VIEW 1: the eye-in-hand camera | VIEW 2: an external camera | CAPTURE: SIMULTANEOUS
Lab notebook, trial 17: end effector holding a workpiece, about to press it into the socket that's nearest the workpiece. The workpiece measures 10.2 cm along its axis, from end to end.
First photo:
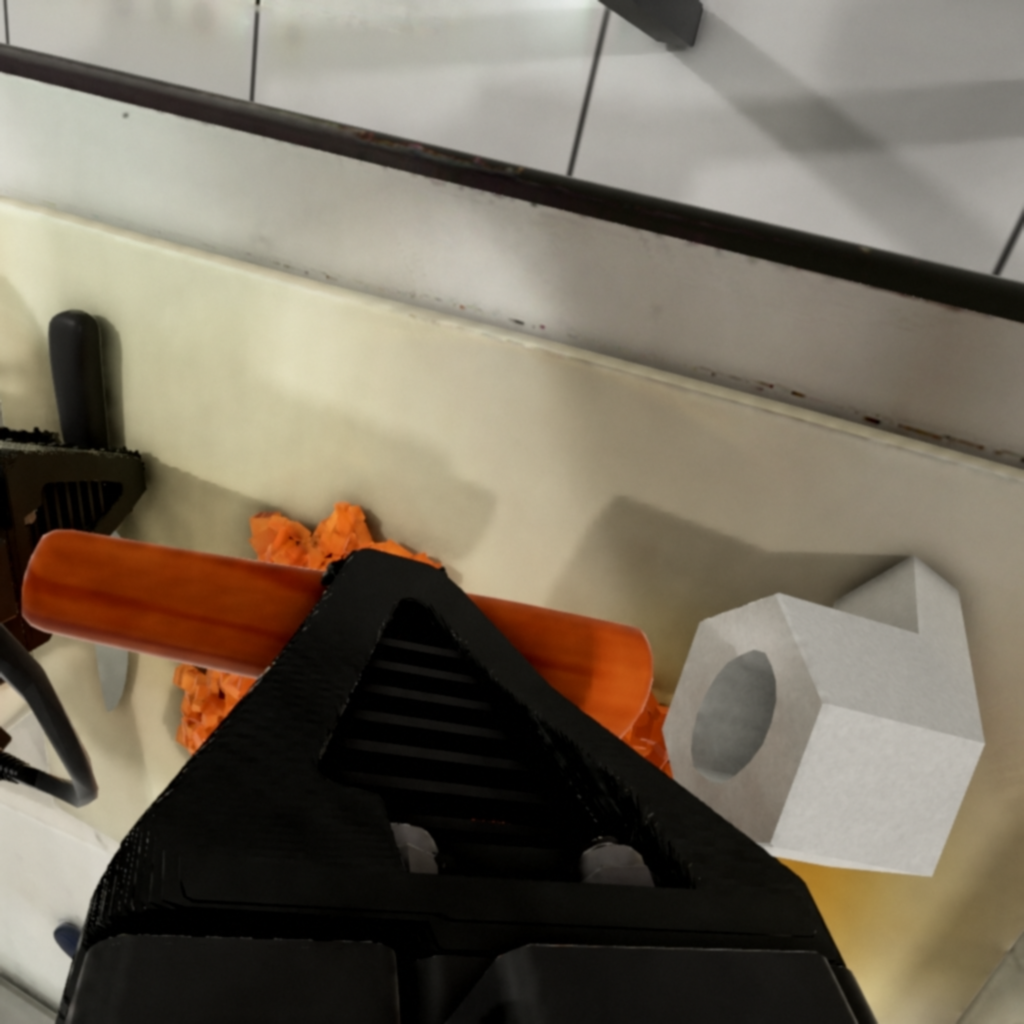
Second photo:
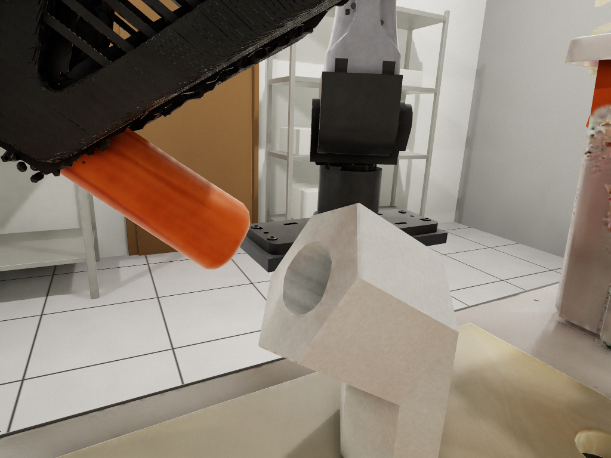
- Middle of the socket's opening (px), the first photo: (730, 718)
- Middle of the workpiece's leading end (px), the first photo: (624, 693)
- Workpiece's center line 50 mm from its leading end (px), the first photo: (374, 643)
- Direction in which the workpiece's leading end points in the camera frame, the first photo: [0.89, 0.25, 0.37]
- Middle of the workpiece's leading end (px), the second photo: (235, 243)
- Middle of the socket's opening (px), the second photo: (305, 276)
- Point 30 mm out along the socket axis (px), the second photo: (214, 229)
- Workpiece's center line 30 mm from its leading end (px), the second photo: (134, 176)
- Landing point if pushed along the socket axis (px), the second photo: (304, 279)
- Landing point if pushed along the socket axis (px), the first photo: (728, 717)
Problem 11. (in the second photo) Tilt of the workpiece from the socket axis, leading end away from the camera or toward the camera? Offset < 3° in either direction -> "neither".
neither
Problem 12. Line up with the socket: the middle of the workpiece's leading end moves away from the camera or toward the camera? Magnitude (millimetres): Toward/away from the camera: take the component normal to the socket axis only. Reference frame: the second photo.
0 mm
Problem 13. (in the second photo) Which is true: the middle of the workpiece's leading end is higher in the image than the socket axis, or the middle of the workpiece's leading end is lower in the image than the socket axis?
Lower
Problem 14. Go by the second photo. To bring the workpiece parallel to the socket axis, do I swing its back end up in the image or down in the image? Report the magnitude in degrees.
Down, 6°
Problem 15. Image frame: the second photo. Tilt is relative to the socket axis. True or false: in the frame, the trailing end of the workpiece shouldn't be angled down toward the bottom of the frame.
False
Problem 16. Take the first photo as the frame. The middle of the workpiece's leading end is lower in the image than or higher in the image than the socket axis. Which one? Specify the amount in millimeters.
0 mm
